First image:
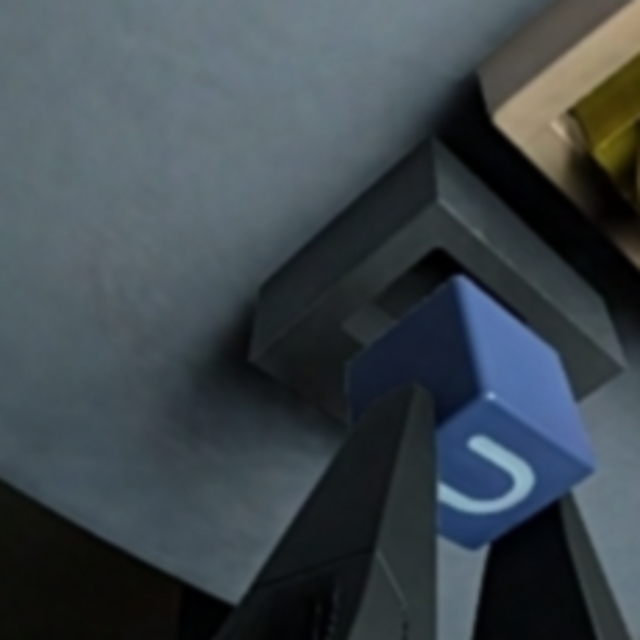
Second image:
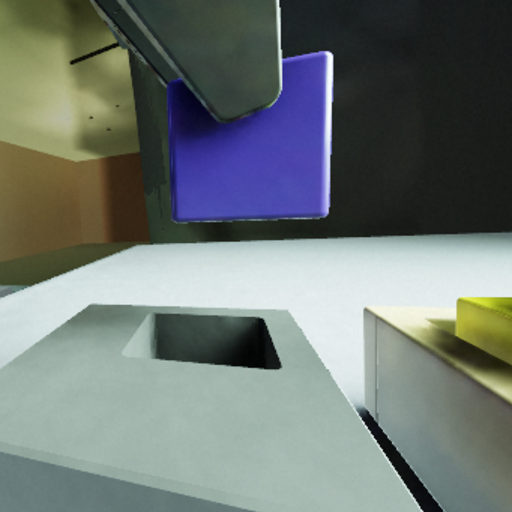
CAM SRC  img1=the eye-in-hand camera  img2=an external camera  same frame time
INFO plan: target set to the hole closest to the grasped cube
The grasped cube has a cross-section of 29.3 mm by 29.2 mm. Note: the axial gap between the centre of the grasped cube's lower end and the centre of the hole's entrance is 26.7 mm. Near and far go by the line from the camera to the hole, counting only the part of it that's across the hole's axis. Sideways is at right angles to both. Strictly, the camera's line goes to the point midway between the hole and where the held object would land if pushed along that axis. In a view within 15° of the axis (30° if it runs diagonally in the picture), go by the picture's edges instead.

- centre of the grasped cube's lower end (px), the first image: (452, 359)
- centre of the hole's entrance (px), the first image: (435, 324)
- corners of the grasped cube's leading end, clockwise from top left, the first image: (340, 365), (458, 268), (560, 352), (448, 434)
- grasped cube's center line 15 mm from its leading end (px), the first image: (465, 418)
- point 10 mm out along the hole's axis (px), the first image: (438, 355)
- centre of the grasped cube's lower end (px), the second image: (240, 215)
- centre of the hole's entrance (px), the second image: (199, 334)
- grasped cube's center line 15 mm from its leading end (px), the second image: (240, 151)
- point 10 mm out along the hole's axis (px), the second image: (197, 292)
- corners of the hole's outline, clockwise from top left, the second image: (149, 312), (263, 317), (284, 371), (118, 355)
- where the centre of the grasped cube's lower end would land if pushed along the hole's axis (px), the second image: (244, 324)
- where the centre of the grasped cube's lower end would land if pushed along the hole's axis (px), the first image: (441, 274)
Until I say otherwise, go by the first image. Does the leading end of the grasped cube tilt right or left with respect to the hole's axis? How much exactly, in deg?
3° left
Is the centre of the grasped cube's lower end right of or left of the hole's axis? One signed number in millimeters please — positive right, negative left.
2.5
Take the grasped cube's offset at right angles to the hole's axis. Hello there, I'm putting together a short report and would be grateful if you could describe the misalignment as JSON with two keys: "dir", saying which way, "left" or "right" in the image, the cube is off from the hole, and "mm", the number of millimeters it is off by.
{"dir": "right", "mm": 2.5}
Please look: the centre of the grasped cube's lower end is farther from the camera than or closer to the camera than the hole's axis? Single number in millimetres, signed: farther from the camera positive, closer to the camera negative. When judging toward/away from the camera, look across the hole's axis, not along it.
-13.3
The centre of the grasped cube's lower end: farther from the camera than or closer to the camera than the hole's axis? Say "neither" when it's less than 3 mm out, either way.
closer
